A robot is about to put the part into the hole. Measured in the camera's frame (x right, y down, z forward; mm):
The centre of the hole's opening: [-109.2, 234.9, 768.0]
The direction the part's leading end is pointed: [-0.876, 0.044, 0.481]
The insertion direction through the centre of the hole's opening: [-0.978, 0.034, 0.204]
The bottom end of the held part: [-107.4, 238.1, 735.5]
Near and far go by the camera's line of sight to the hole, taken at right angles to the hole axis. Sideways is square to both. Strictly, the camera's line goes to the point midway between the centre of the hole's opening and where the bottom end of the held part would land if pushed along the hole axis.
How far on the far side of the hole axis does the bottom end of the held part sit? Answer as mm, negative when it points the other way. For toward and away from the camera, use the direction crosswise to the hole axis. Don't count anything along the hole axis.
-29
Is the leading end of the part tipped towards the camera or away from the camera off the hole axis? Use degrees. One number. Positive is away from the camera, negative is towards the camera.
16
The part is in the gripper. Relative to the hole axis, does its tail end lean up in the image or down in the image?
Down
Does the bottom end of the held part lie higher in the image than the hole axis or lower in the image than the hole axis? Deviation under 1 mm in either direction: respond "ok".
Lower
